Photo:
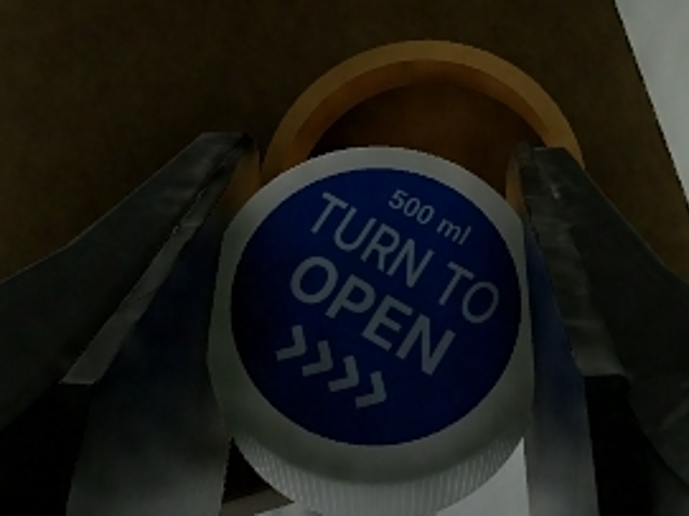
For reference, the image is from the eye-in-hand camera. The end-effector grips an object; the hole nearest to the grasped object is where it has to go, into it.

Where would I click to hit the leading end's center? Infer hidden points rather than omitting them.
(378, 355)

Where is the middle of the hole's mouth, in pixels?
(420, 196)

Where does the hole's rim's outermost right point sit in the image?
(566, 193)

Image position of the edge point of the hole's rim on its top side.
(420, 59)

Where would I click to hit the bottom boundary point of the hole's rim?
(421, 344)

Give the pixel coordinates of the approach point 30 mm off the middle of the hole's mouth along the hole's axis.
(390, 122)

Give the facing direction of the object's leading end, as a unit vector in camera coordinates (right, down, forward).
[0.00, 0.51, 0.86]

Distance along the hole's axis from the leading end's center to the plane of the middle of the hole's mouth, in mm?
Can't tell exactly when looking along the axis: roughly 7 to 24 mm. A side view would help.

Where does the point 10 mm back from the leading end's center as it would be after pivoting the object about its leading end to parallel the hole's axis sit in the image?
(364, 341)

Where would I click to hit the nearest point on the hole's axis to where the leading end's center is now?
(402, 151)

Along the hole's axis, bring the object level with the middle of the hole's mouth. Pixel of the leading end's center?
(400, 378)

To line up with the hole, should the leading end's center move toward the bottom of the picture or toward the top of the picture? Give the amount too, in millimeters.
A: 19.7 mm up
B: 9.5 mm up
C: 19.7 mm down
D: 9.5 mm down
A

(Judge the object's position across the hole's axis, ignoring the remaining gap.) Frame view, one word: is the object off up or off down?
down

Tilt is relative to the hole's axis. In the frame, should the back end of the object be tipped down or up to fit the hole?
down

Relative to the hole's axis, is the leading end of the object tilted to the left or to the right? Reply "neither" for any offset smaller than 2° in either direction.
Left

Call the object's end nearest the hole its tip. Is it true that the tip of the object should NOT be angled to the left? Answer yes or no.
yes

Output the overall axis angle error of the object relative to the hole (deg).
13°

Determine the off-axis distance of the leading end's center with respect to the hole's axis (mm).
19.8 mm
